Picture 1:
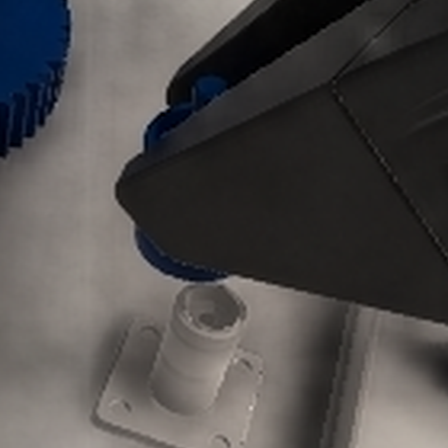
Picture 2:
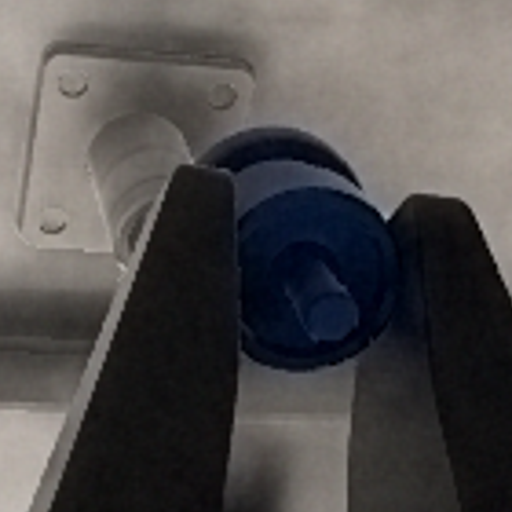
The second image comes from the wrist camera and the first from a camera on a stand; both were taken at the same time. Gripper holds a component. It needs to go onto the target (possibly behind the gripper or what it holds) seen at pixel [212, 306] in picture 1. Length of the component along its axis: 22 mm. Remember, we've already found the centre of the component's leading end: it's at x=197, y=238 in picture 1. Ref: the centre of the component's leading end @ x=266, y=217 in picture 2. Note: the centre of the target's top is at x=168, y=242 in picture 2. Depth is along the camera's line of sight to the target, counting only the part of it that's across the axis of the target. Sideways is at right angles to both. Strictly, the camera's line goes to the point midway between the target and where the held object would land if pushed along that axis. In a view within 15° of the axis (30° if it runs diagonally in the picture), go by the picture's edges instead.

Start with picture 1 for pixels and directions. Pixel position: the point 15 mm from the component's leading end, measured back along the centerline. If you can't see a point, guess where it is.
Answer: x=206, y=136
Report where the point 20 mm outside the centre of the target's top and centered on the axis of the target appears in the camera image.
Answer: x=261, y=175
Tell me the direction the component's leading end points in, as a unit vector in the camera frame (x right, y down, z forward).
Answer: [-0.08, 0.68, 0.73]
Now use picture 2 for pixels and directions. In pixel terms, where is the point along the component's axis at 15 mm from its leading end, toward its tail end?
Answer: x=310, y=284
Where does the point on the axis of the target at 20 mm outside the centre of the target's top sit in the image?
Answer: x=222, y=380
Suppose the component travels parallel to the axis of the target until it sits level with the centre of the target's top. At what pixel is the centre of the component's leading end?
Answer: x=256, y=197
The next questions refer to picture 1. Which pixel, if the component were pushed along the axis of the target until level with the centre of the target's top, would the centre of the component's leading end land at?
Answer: x=190, y=258
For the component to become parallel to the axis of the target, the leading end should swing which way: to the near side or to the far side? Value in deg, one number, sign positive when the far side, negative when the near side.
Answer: -3
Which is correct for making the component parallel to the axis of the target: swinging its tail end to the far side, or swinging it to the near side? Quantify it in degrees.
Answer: 3° to the far side
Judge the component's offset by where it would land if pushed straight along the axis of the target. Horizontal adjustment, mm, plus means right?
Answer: 4.2 mm
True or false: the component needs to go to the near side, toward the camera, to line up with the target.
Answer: True
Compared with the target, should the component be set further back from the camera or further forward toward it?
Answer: Further forward
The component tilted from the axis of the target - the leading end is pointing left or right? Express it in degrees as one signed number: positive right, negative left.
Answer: +9
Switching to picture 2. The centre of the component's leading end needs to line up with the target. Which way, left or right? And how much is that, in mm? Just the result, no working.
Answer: 7.4 mm left
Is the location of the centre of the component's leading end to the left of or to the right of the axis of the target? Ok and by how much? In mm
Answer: 7.4 mm right
